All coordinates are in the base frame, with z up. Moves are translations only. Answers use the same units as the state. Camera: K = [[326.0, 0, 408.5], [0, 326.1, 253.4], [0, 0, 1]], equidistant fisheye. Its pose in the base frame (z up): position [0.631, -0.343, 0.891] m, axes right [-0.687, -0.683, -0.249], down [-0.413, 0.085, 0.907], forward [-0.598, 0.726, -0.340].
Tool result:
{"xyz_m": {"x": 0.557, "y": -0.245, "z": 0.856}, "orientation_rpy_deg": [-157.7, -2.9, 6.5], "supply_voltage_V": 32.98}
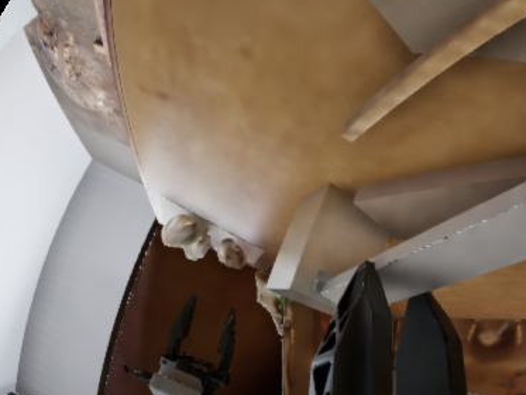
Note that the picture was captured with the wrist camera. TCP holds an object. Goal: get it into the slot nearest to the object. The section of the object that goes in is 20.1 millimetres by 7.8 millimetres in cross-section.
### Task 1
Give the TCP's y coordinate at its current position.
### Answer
-0.245
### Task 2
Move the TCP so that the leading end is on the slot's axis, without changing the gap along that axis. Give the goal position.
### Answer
{"x": 0.561, "y": -0.245, "z": 0.852}
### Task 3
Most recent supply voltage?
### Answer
32.98 V
